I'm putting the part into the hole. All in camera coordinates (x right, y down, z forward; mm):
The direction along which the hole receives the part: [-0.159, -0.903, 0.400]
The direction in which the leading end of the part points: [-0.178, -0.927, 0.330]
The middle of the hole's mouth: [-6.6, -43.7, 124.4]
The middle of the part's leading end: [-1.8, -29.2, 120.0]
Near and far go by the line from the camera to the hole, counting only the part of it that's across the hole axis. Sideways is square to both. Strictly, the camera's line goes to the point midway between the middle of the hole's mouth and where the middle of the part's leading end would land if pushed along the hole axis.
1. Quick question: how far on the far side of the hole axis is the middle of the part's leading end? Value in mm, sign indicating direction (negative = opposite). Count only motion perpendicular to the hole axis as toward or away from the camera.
+2.1
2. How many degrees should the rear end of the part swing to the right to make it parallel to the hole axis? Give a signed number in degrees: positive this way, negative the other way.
-0.7
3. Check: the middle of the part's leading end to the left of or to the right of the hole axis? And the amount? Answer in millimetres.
2.1 mm right
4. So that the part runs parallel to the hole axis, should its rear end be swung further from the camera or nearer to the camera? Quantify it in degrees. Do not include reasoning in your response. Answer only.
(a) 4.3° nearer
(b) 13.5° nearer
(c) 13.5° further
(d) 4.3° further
a
